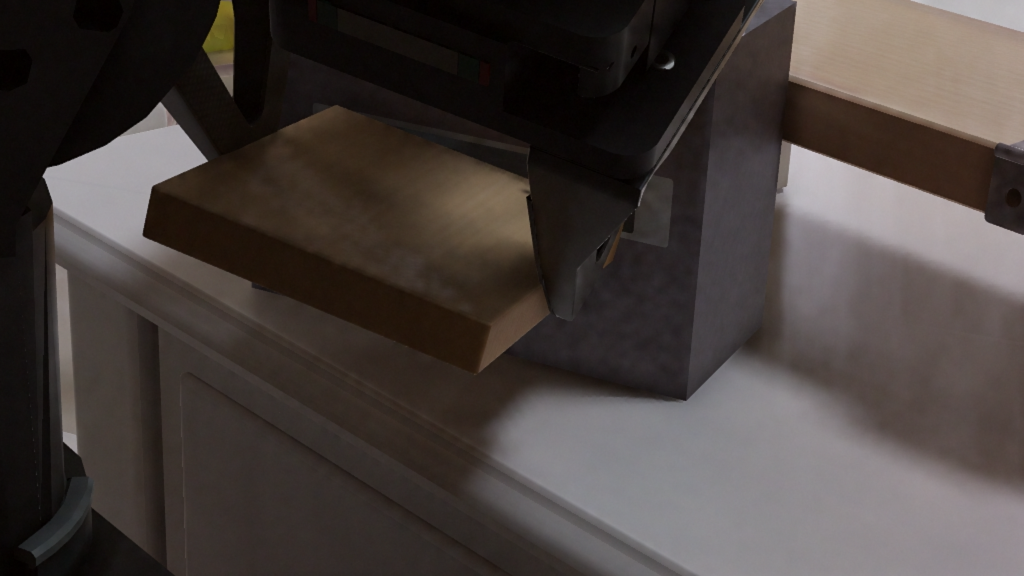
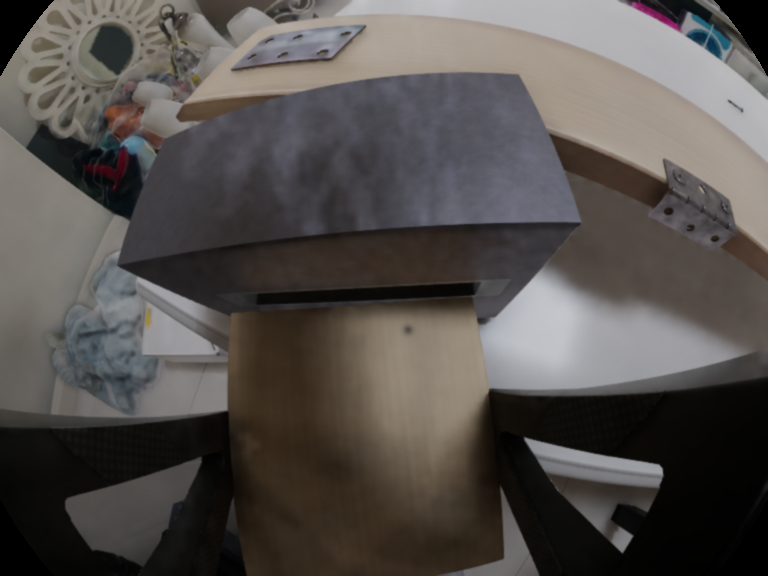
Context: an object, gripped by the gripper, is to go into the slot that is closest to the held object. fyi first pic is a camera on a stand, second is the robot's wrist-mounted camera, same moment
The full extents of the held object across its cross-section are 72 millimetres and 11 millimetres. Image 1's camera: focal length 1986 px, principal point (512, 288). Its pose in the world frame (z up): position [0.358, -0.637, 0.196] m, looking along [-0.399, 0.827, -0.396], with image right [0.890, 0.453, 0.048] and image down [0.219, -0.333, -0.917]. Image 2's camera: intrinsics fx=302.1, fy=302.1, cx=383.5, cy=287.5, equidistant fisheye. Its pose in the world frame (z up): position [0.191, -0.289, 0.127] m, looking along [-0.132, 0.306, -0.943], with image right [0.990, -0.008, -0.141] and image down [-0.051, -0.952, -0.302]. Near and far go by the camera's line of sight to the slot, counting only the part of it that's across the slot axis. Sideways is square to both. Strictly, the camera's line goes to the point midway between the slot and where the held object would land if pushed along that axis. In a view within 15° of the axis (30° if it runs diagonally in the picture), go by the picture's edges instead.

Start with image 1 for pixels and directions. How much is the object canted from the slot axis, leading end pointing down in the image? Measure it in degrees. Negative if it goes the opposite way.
0

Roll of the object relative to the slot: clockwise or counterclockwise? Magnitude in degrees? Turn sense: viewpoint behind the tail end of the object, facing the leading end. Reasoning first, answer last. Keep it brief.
Across its leading end, its midline runs from (330, 126) to (620, 238)
Matched to the slot, that would run from (326, 154) to (625, 210)
So it's rolled about 11° clockwise
So: clockwise, 11°

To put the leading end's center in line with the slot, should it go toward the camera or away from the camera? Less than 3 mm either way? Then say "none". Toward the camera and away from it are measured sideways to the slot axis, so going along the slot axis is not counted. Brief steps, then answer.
Image 1: leading end at (472, 181), slot at (484, 172)
Image 2: leading end at (350, 311), slot at (352, 295)
Let g be the gap along the axis, d the offset away from image 1's camera, and s the offset downward in image 1
s ≈ 0.2 mm
In image 1 it looks 3.3 mm out along the axis: 0.54 g + 0.84 d = 3.3
In image 2 it looks 4.7 mm out along the axis: 0.96 g + 0.23 d + 0.17 s = 4.7
Solving: g = 4.6 mm, d = 1.0 mm
So: none

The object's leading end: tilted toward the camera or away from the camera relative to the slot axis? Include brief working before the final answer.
Leading end at (472, 181)
50 mm back along its center line: (377, 238)
If it were straight, that would be at (355, 253)
The difference has a component of 25.6 px toward the camera
At about 3.99 px/mm, that's 25.6 / 3.99 = 6.4 mm
Its tail end leans asin(6.4 / 50) = 7° that way, so its leading end points away from the camera
So: away
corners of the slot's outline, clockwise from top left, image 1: (343, 114), (637, 178), (633, 234), (342, 167)
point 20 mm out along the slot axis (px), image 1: (441, 199)
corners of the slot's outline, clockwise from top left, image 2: (236, 294), (481, 281), (474, 295), (256, 304)
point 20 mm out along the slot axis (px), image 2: (351, 363)
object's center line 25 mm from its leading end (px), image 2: (356, 396)
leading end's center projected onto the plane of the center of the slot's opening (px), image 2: (351, 296)
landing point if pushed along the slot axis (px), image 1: (482, 175)

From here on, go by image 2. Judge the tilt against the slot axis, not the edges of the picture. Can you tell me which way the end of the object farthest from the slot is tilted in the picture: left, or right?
Right

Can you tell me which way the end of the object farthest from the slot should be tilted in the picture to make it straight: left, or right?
Left
